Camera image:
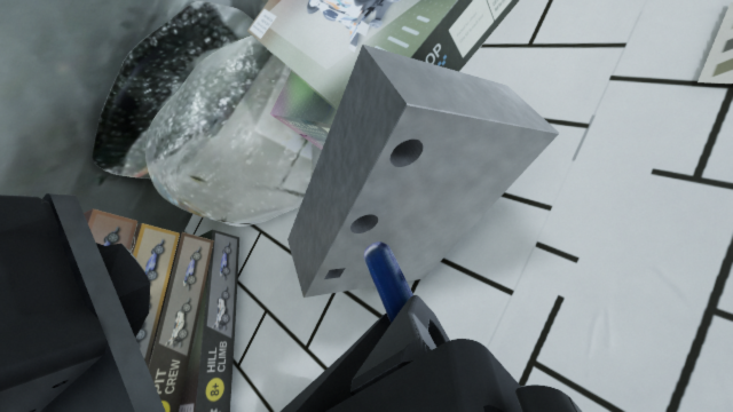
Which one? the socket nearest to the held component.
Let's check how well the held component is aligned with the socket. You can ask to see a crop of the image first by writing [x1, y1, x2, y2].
[290, 210, 430, 350]
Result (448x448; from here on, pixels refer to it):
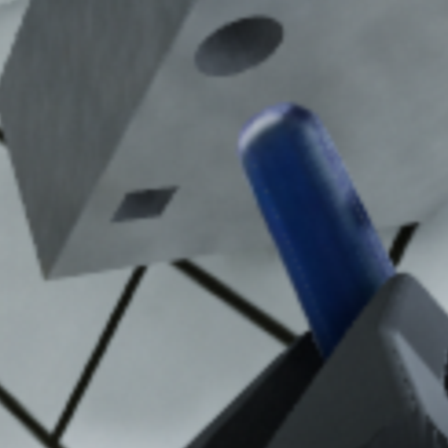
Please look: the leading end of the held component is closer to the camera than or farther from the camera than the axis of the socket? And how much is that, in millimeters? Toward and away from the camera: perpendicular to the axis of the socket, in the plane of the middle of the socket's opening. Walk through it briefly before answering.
Leading end at (269, 117), socket at (239, 47)
Gap along the axis ≈ 15.7 mm
Pushed straight in, it lands at (235, 41)
Its miss has a component of 6.6 px closer to the camera
Scale that way ≈ 3.13 px/mm
Offset = 6.6 / 3.13 = 2.1 mm
Final answer: 2.1 mm closer
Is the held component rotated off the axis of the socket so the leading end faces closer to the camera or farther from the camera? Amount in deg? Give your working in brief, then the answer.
If it were straight, the held component would be seen about 62° from end-on
It's seen about 61° from end-on
Its rear end leans 62 - 61 = 1° closer to the camera, so its leading end points farther from the camera
Final answer: 1 degree farther
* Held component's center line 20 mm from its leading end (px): (318, 224)
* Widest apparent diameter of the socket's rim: 96 px
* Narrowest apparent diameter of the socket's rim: 50 px
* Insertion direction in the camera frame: [-0.35, -0.74, 0.57]
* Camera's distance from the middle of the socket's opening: 18.1 cm
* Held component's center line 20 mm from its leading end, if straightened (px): (319, 225)
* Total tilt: 1 degree
